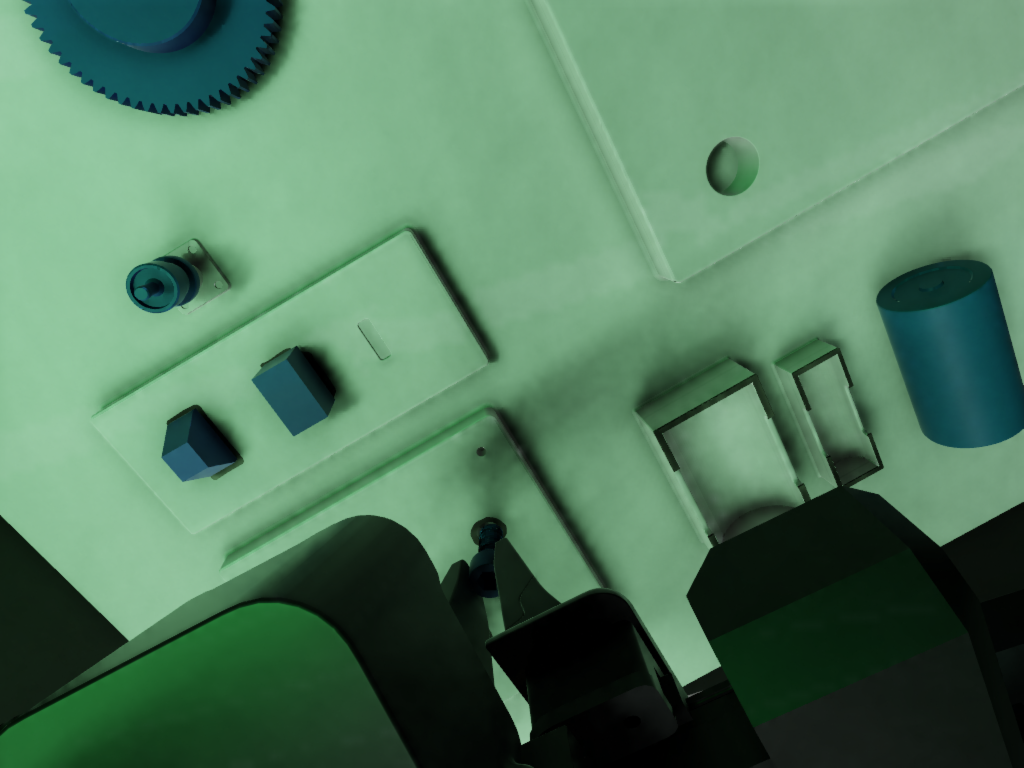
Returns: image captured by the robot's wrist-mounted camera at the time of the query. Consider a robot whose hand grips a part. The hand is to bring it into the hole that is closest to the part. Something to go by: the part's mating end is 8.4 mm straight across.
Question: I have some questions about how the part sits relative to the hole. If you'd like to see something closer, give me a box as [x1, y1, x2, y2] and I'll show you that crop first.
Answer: [440, 480, 560, 600]
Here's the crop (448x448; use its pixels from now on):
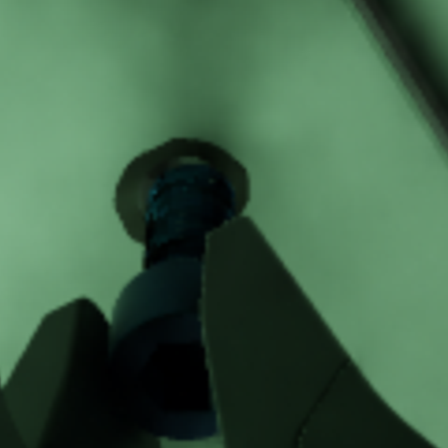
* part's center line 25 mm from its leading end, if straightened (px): [220, 357]
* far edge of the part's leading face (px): [198, 237]
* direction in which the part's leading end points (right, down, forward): [-0.02, -0.31, 0.95]
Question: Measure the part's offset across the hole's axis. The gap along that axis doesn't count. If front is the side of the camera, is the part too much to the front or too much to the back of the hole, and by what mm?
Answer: Too much to the front, 2.4 mm.
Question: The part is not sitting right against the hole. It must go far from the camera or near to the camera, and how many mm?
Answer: Far from the camera, by 2.4 mm.
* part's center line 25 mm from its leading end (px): [187, 357]
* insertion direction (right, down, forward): [-0.13, -0.31, 0.94]
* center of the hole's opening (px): [182, 197]
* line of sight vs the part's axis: 31°
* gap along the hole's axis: 4.4 mm
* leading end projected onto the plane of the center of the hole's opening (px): [187, 174]
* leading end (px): [191, 199]
